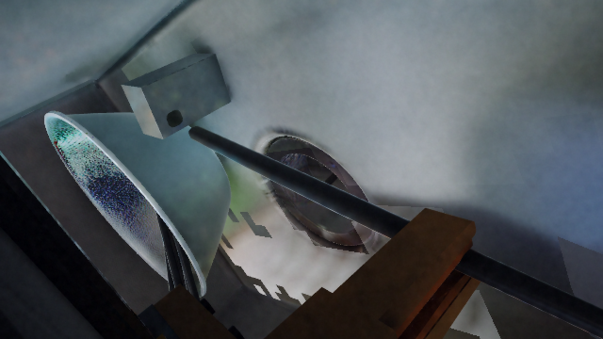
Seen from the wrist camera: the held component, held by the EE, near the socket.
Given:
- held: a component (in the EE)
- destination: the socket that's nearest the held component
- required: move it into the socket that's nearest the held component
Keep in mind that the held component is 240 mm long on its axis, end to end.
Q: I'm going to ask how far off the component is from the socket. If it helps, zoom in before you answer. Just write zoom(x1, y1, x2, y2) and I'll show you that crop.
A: zoom(130, 70, 230, 170)
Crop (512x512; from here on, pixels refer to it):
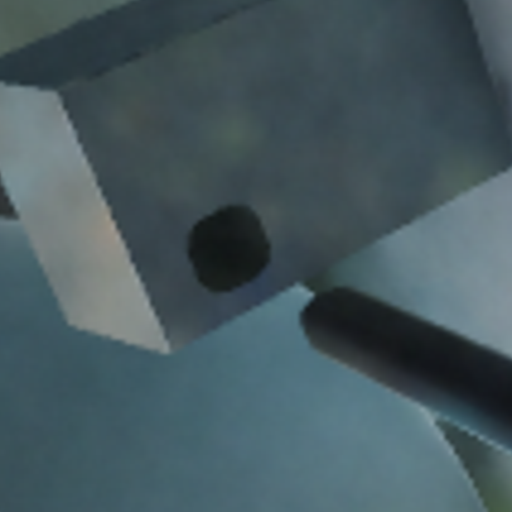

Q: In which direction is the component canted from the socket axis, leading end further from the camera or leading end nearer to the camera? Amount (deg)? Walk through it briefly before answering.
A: If it were straight, the component would be seen about 34° from end-on
It's seen about 22° from end-on
Its rear end leans 34 - 22 = 12° nearer to the camera, so its leading end points further from the camera
Answer: 12° further

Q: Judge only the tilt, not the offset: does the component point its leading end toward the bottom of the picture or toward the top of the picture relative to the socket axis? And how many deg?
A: 4° up

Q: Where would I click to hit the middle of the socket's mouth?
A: (229, 248)

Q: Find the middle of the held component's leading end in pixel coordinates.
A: (332, 318)

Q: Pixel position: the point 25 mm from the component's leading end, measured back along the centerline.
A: (413, 356)

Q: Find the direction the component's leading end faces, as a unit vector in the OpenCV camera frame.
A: [-0.56, -0.24, 0.79]

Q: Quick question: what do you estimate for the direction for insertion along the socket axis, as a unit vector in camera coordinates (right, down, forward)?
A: [-0.73, -0.20, 0.65]

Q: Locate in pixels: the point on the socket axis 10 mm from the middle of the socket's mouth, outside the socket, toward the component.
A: (271, 258)

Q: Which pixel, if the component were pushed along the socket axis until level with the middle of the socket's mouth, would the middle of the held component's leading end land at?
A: (209, 288)

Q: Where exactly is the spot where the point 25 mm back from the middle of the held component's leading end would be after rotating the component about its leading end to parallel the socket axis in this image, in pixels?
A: (458, 350)

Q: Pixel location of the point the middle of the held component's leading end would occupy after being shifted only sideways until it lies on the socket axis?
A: (352, 276)

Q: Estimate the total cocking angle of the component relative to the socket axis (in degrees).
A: 13
